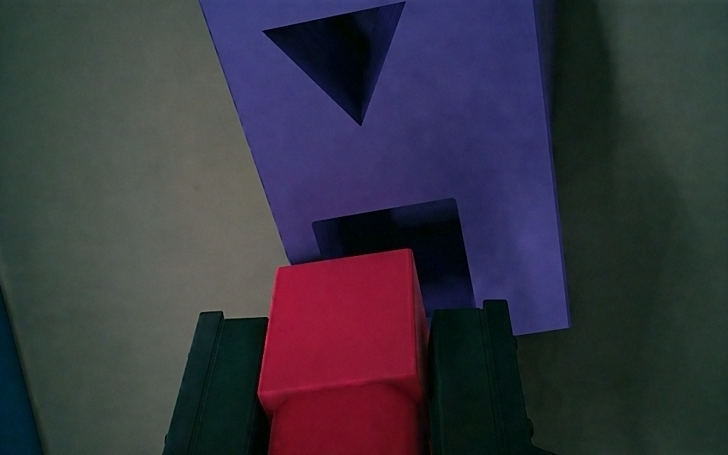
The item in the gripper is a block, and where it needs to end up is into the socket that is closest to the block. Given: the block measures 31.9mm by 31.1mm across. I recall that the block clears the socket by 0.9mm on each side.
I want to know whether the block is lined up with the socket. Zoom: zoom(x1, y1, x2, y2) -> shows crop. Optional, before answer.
zoom(140, 85, 510, 455)
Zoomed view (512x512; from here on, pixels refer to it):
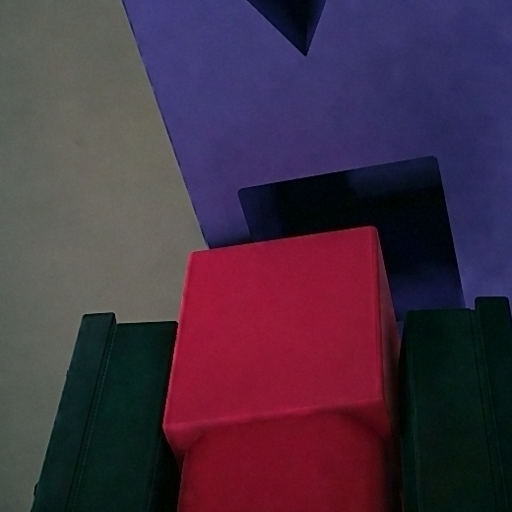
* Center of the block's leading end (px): [300, 311]
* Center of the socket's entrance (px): [355, 252]
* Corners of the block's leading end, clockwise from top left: [187, 251], [376, 223], [405, 367], [232, 389]
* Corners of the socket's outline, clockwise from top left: [236, 189], [436, 154], [466, 310], [283, 339]
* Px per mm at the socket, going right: 5.9
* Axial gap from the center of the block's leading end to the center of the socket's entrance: 5 mm
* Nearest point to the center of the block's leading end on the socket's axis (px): [355, 272]
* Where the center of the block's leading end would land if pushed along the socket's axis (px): [301, 290]

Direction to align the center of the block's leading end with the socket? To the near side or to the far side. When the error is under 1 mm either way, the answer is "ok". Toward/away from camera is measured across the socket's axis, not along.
Near side

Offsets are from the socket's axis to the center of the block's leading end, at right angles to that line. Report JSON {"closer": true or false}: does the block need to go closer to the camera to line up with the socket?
{"closer": true}

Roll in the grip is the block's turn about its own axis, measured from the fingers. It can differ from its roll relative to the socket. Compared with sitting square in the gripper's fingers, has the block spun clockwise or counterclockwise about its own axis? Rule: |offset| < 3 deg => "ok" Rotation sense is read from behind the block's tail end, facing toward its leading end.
Counterclockwise

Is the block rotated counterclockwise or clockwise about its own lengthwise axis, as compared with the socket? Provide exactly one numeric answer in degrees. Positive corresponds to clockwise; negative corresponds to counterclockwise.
1

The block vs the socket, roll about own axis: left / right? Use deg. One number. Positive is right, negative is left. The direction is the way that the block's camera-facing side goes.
1

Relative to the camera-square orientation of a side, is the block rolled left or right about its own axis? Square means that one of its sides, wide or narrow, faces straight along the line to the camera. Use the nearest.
Left
